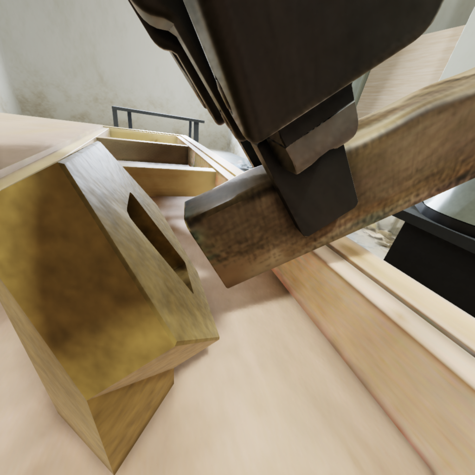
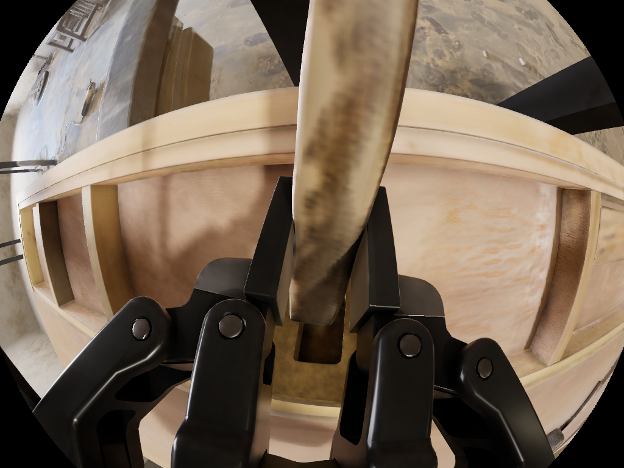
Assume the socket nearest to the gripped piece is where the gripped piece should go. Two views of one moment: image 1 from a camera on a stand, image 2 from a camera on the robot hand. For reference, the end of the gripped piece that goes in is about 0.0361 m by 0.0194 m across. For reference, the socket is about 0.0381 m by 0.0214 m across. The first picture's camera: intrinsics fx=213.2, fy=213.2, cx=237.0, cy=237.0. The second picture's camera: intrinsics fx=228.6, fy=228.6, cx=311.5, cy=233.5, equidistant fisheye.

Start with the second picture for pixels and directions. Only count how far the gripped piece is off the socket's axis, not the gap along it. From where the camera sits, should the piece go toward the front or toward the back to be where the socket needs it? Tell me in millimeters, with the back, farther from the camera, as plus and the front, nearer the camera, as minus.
-12.3 mm
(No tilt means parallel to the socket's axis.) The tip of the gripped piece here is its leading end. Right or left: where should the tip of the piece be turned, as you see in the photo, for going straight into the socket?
right
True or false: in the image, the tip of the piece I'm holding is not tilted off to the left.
False
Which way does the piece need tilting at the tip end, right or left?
Right
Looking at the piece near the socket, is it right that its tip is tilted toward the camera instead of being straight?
No
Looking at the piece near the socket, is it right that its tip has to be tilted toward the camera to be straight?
Yes
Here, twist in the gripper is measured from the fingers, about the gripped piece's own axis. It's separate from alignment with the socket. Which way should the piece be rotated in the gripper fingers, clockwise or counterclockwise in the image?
Counterclockwise
